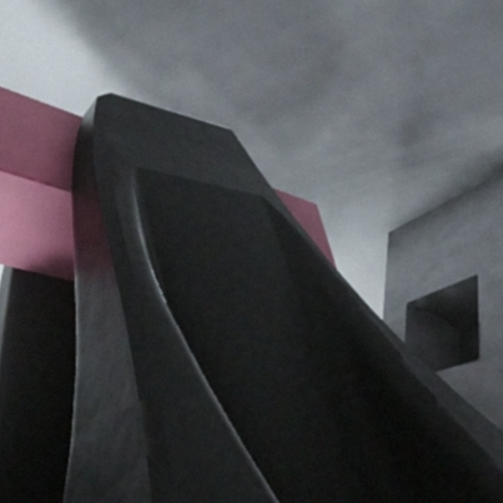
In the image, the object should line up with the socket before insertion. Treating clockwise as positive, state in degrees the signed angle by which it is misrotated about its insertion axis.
-18°

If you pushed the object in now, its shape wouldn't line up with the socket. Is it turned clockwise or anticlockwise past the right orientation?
It's turned anticlockwise past it.

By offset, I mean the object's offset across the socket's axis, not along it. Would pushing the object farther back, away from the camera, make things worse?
Yes

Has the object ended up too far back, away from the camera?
Yes

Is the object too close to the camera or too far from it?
Too far

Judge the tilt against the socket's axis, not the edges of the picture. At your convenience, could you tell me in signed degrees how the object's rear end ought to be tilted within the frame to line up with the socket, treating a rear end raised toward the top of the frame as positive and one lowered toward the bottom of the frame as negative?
+6°

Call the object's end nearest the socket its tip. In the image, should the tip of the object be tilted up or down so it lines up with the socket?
down

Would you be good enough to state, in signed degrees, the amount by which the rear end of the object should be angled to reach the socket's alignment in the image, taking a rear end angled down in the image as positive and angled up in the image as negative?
-6°

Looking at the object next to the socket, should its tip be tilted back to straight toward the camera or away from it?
Its tip should be tilted back toward the camera.
